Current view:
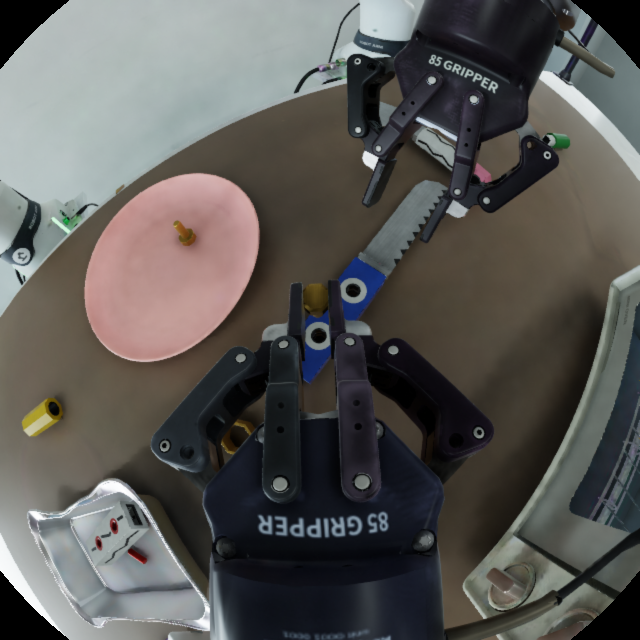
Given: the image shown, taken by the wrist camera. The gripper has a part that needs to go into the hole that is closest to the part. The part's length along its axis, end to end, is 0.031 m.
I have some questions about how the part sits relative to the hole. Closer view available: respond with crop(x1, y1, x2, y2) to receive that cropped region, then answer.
crop(260, 270, 360, 370)
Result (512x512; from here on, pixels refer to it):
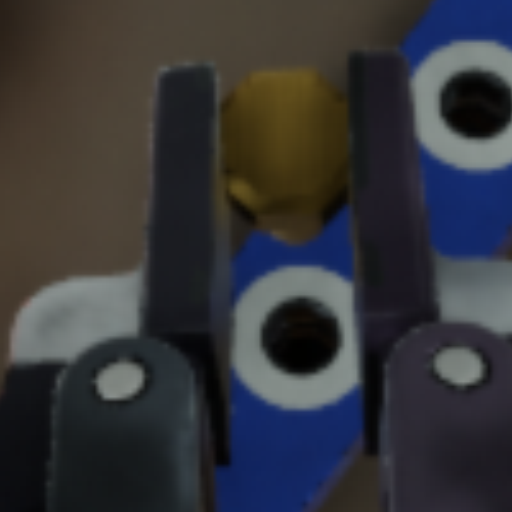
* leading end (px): [297, 217]
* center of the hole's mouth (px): [300, 336]
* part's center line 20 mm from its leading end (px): [289, 167]
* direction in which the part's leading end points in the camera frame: [0.04, 0.25, 0.97]
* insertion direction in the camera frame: [0.03, 0.26, 0.96]

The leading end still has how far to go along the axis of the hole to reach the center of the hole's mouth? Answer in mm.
Unclear when looking along the axis: about 23 to 44 mm. A side view would help.
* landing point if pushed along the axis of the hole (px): [304, 275]

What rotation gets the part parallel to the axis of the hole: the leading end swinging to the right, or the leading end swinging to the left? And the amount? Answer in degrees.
0°

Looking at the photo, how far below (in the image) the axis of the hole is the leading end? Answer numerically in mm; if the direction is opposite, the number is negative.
-9
